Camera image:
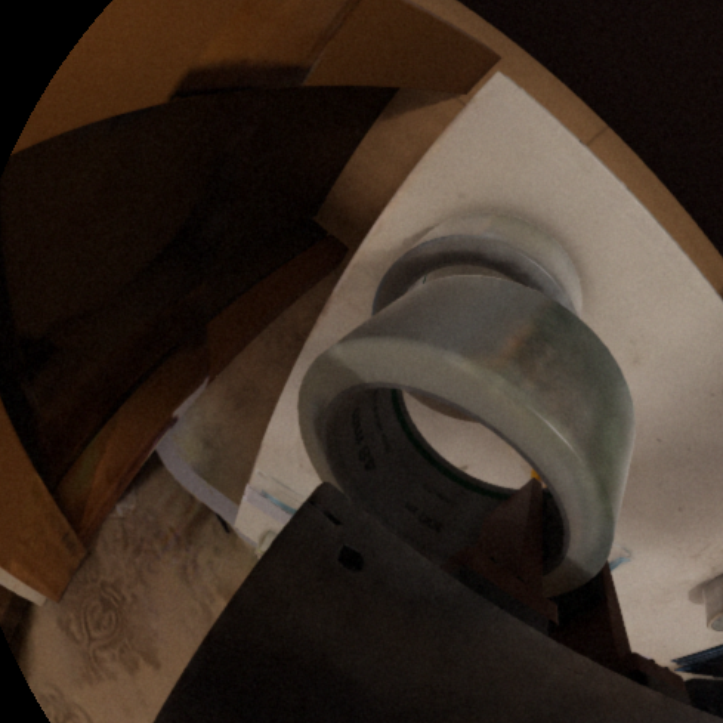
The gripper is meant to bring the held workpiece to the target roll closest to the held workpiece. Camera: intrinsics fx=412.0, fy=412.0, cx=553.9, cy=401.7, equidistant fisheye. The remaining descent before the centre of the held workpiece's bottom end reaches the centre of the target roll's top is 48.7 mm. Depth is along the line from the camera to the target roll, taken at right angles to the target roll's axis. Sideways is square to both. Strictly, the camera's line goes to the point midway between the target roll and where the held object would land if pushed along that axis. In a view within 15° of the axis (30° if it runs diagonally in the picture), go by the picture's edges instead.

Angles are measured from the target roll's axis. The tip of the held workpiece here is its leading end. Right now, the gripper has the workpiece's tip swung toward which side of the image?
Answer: Right

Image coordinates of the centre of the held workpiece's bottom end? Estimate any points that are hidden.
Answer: (491, 413)

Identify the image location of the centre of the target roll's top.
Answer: (470, 342)

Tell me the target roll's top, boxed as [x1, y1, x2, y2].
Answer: [371, 236, 579, 424]

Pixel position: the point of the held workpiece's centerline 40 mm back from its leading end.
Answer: (441, 488)

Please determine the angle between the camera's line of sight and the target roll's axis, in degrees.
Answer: 34°

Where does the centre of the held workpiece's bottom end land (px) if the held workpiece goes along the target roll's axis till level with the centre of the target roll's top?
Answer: (511, 345)

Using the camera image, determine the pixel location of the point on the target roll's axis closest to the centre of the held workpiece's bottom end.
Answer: (441, 408)
